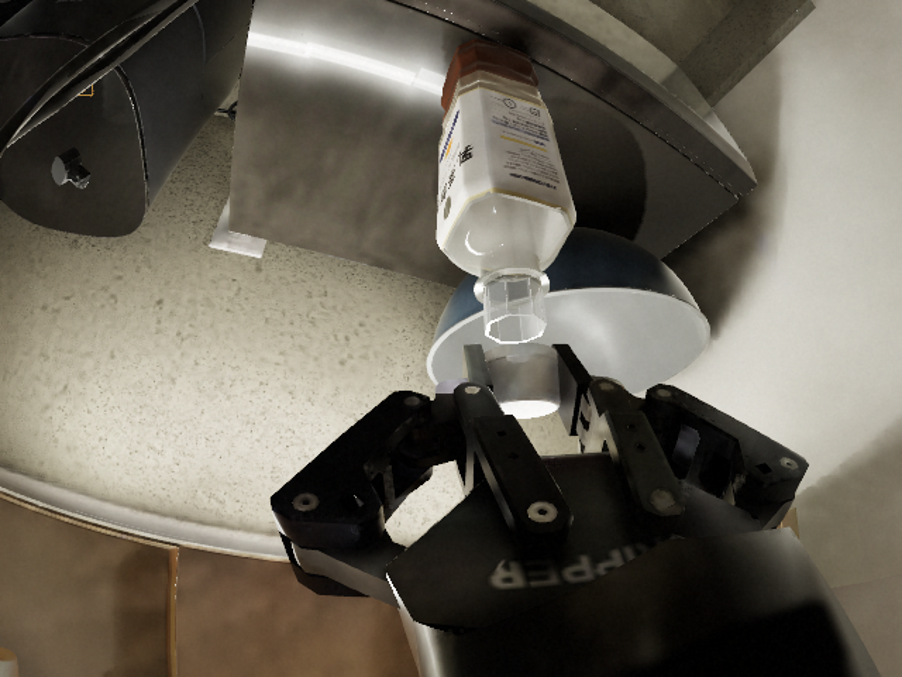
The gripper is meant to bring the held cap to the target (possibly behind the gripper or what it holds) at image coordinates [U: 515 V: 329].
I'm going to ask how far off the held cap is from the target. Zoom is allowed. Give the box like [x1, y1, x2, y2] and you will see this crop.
[420, 260, 580, 420]
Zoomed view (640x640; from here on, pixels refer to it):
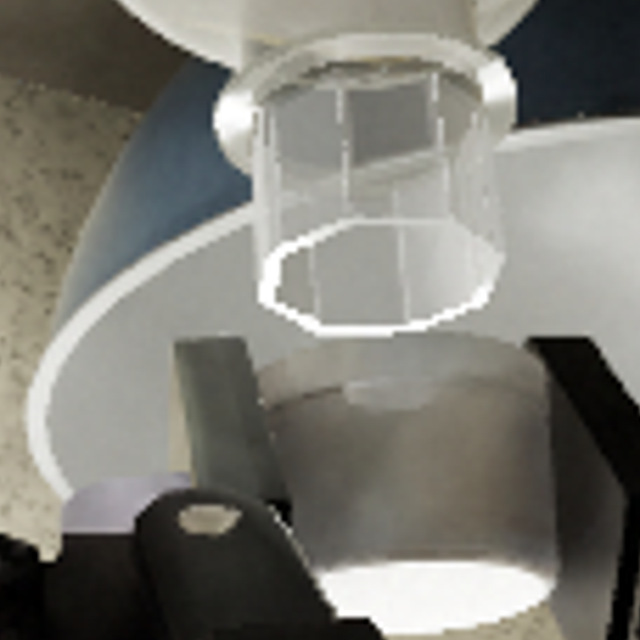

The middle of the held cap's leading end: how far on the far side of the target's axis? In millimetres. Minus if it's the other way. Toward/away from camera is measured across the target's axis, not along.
0

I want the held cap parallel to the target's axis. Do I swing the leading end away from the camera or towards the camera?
away

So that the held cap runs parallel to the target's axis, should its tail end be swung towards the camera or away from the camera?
towards

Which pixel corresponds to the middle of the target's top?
(380, 279)

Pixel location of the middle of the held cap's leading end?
(390, 392)

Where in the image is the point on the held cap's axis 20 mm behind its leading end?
(405, 585)

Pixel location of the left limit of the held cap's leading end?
(233, 405)

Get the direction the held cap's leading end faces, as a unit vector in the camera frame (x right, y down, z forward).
[-0.01, -0.91, 0.42]

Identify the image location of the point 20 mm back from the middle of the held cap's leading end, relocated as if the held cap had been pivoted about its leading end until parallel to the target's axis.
(403, 582)

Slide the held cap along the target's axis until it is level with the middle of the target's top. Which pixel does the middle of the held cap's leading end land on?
(381, 278)

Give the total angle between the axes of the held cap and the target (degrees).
3°
